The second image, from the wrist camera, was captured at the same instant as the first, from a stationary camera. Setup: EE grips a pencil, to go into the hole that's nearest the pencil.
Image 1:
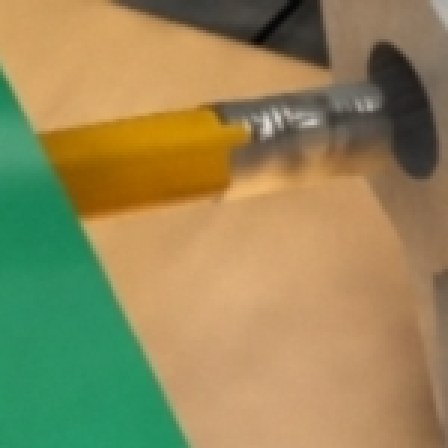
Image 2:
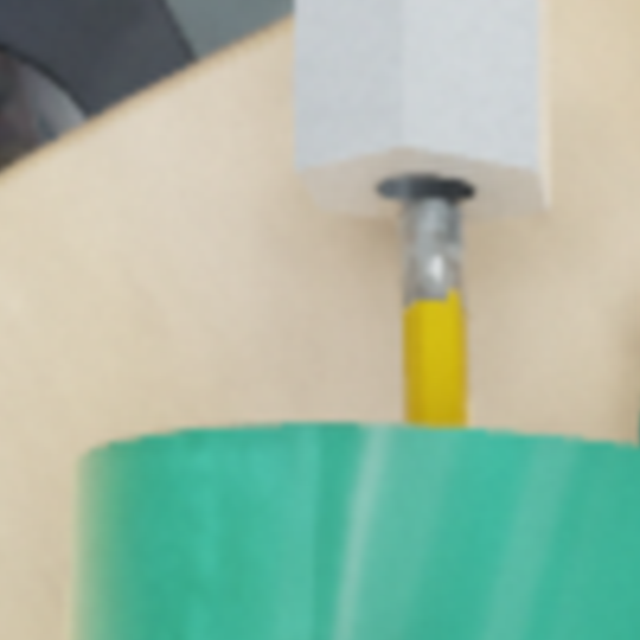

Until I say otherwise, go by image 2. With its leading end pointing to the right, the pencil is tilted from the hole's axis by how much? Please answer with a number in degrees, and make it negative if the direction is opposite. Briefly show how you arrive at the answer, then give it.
Leading end at (430, 215)
20 mm back along its center line: (436, 350)
If it were straight, that would be at (428, 366)
The difference has a component of 7.9 px to the right
At about 8.54 px/mm, that's 7.9 / 8.54 = 0.9 mm
Its tail end leans asin(0.9 / 20) = 3° that way, so its leading end points to the left
So: -3

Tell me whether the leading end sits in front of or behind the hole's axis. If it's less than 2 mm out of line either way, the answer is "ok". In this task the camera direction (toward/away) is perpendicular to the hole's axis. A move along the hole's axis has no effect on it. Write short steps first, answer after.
Image 2: leading end at (430, 215), hole at (424, 189)
Image 1: leading end at (367, 128), hole at (401, 111)
Let g be the gap along the axis, d the offset away from image 2's camera, and s the offset to the right in image 2
s ≈ 0.7 mm
In image 2 it looks 3.3 mm out along the axis: 0.95 g + 0.32 d = 3.3
In image 1 it looks 0.2 mm across the axis (down is positive): 0.79 d + 0.61 s = 0.2
Solving: g = 3.6 mm, d = -0.3 mm
So: ok

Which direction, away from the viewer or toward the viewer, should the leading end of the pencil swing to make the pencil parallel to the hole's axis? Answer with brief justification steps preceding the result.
If it were straight, the pencil would be seen about 72° from end-on
It's seen about 56° from end-on
Its tail end leans 72 - 56 = 16° toward the viewer, so its leading end points away from the viewer
So: Toward

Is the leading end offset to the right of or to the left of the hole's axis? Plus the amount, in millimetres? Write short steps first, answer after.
Leading end at (430, 215), hole at (424, 189)
Gap along the axis ≈ 3.6 mm
Pushed straight in, it lands at (430, 189)
Its miss has a component of 6.2 px to the right
Scale that way ≈ 8.36 px/mm
Offset = 6.2 / 8.36 = 0.7 mm
So: Right, 0.7 mm
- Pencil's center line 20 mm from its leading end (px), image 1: (155, 165)
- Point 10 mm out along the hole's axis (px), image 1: (295, 156)
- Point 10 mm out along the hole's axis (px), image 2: (423, 263)
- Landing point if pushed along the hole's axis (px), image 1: (405, 112)
